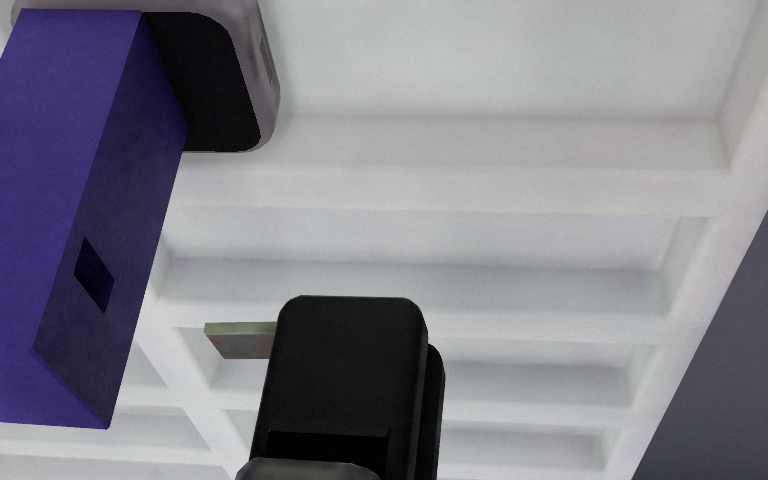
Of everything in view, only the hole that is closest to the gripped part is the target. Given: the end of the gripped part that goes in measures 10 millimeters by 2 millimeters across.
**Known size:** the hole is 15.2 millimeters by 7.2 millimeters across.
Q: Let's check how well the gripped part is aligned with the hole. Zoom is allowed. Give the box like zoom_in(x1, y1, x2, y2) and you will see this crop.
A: zoom_in(0, 60, 420, 480)
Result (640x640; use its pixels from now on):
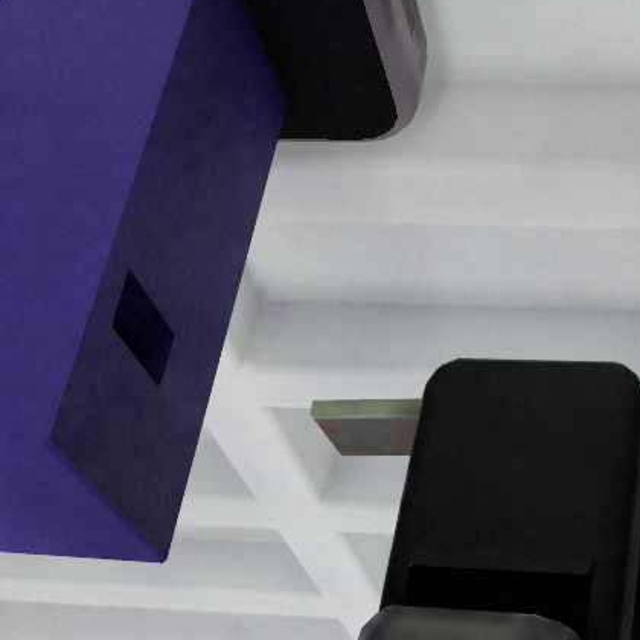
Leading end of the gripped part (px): [326, 429]
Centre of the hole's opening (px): [144, 330]
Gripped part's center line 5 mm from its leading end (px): [371, 428]
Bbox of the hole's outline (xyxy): [111, 268, 175, 388]
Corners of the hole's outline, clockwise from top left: [129, 268], [175, 334], [159, 388], [111, 325]
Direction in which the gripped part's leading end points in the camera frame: [-0.99, 0.03, 0.16]
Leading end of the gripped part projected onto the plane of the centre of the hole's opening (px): [110, 417]

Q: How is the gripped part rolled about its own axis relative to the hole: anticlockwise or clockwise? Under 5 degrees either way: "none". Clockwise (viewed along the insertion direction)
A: none

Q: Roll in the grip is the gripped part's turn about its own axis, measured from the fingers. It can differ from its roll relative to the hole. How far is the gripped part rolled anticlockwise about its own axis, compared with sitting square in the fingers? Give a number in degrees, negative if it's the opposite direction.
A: 1.3

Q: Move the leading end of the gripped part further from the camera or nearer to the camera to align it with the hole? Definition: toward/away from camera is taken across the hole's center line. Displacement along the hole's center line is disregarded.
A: Further

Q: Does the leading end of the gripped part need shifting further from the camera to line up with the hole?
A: Yes

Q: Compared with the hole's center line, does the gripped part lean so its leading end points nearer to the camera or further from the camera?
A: Further

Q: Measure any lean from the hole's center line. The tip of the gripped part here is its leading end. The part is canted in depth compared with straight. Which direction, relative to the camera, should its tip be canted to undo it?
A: Toward the camera

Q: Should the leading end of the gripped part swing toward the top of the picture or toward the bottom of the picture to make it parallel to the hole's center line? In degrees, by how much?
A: 4.0 degrees up

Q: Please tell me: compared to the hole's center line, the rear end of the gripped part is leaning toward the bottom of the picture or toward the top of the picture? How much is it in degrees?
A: 4.0 degrees up
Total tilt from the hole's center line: 5.3 degrees
